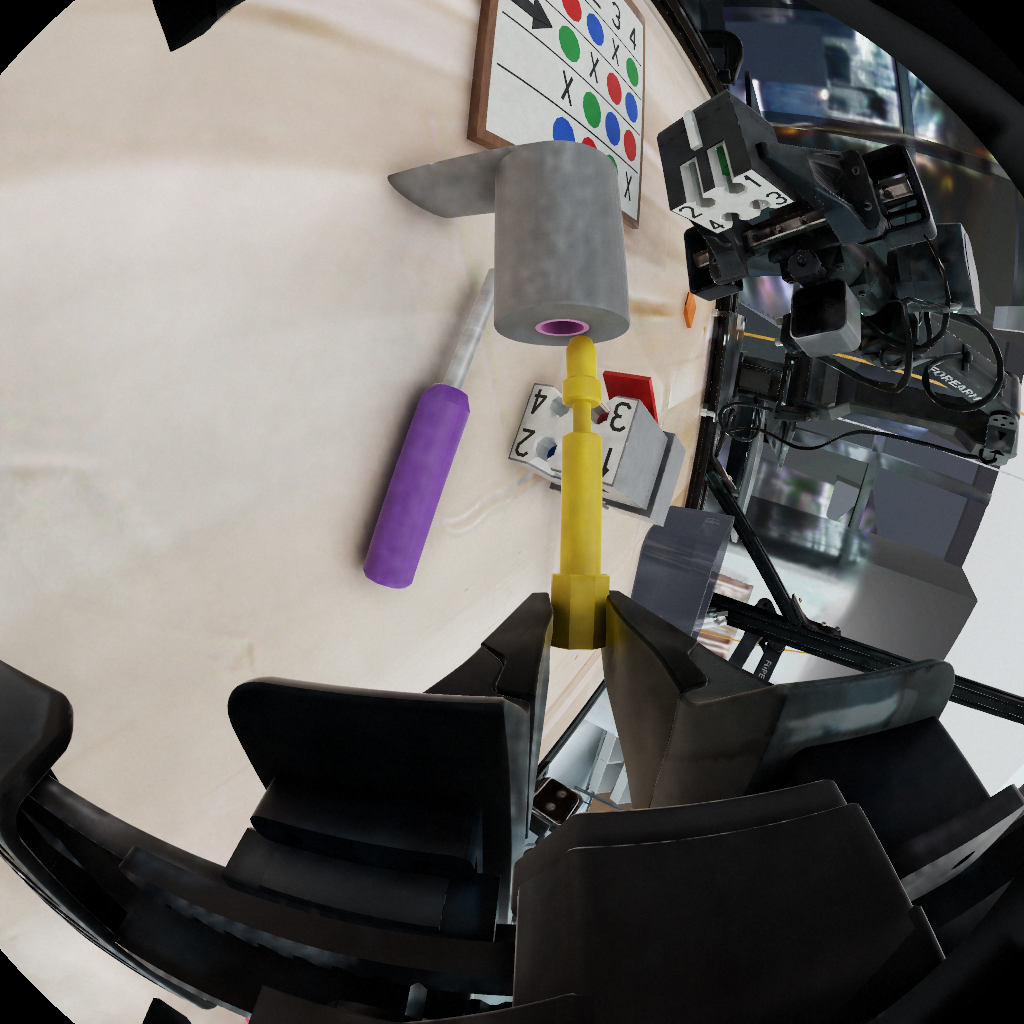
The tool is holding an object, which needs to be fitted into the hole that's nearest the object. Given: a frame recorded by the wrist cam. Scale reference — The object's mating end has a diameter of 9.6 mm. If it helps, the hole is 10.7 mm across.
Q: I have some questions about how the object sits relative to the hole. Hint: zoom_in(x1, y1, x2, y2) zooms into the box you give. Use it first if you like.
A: zoom_in(490, 280, 690, 480)
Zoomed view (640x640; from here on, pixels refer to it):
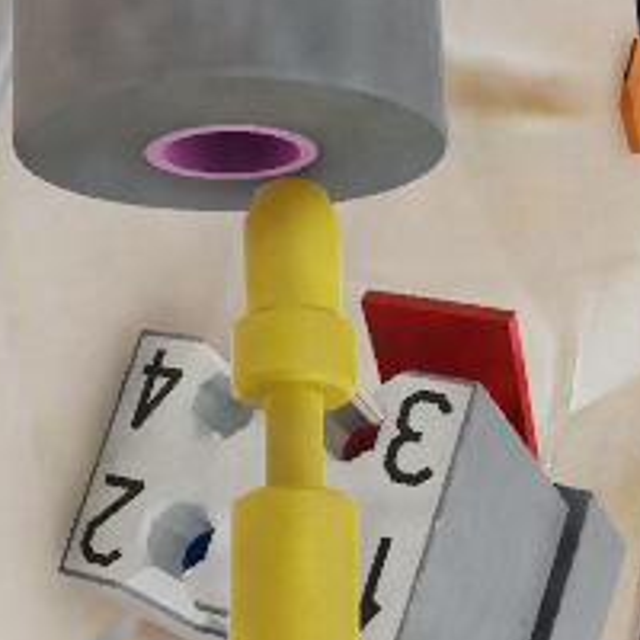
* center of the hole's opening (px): (231, 153)
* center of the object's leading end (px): (290, 190)
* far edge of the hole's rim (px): (233, 173)
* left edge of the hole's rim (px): (161, 154)
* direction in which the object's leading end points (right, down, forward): [0.03, -1.00, 0.08]
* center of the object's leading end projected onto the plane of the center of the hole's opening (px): (290, 165)
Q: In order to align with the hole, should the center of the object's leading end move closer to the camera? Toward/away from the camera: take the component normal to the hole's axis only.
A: yes
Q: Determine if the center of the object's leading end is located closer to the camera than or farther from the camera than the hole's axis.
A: farther
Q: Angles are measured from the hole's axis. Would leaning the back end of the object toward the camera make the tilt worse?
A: Yes
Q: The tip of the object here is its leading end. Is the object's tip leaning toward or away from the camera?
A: It's leaning away from the camera.
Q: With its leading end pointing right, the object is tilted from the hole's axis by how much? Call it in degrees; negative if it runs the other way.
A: 0.6
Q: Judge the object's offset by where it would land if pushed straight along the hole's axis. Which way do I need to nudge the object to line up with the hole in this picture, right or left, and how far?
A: Left, 4.6 mm
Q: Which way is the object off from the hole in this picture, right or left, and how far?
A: Right, 4.6 mm
